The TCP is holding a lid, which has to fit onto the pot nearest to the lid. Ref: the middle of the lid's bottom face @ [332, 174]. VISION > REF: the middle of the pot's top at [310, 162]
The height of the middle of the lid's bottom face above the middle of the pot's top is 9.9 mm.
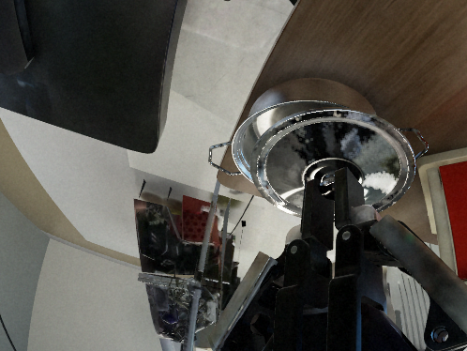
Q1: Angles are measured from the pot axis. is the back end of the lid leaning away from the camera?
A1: no

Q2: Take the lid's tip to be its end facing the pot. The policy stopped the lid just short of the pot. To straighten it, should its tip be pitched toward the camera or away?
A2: Its tip should be pitched toward the camera.

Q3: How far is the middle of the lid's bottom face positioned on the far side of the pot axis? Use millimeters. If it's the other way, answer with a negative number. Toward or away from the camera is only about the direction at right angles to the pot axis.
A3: -1.3

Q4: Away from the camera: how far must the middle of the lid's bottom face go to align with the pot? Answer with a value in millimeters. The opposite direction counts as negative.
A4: 1.3

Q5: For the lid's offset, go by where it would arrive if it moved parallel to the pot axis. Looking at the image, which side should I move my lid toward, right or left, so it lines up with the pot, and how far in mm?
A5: Left, 13.5 mm

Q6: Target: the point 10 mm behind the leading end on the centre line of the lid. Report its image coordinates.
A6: [332, 188]

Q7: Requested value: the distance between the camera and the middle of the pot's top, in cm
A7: 17.2 cm

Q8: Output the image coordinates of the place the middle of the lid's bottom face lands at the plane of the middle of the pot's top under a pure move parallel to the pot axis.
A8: [332, 161]

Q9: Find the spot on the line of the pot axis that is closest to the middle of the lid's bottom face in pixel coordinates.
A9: [310, 175]

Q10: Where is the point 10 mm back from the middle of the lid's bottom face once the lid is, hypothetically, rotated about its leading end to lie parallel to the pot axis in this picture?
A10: [332, 189]
